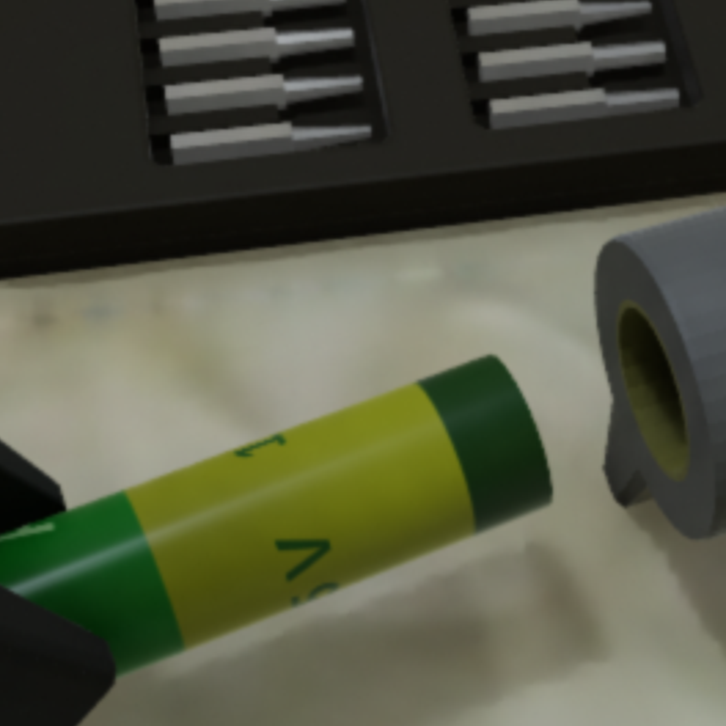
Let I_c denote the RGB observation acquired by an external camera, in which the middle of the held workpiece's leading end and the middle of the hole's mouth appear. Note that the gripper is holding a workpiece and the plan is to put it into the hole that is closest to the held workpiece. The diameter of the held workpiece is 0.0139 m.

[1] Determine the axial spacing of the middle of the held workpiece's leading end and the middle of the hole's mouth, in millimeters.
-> 11.3 mm
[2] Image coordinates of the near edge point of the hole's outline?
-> (675, 383)
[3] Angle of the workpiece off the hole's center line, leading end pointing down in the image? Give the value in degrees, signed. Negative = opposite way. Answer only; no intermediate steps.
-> -4
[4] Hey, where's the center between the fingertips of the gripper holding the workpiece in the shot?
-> (49, 630)
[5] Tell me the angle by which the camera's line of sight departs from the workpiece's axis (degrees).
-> 77°
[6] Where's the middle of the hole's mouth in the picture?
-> (652, 390)
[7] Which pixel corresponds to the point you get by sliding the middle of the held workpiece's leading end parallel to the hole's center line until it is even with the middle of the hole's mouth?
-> (645, 392)
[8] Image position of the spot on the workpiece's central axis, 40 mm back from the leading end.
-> (58, 607)
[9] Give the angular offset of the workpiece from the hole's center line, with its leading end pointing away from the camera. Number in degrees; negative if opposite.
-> 0
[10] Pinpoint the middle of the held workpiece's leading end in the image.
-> (522, 429)
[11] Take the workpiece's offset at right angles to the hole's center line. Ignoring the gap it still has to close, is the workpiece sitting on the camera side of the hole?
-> No
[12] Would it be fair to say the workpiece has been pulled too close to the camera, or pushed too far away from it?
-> pushed
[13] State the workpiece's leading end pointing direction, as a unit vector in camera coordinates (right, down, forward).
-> [0.88, -0.34, 0.34]
